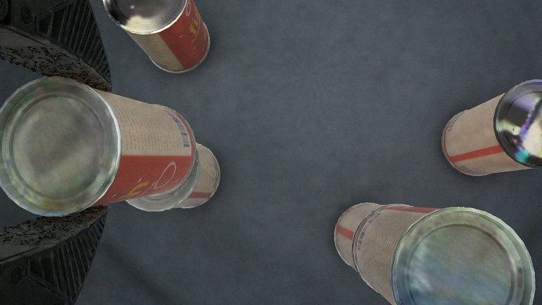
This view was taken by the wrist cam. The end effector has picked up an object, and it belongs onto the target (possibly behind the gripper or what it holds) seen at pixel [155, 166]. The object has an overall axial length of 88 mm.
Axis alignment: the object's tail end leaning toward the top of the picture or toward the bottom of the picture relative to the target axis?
Down
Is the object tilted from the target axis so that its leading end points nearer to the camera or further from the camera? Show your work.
Leading end at (152, 150)
50 mm back along its center line: (106, 148)
If it were straight, that would be at (120, 138)
The difference has a component of 10.8 px further from the camera
At about 2.2 px/mm, that's 10.8 / 2.2 = 4.9 mm
Its tail end leans asin(4.9 / 50) = 6° that way, so its leading end points nearer to the camera
Answer: Nearer
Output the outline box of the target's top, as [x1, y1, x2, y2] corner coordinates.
[110, 122, 199, 211]
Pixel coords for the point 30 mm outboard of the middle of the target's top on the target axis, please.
(138, 162)
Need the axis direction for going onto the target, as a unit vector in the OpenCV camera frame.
[0.02, 0.10, 0.99]
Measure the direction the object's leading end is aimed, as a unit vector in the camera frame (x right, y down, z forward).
[0.15, 0.01, 0.99]
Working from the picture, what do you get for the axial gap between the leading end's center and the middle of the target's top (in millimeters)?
6.6
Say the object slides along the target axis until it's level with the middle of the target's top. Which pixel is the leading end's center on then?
(155, 151)
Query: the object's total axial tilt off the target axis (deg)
9
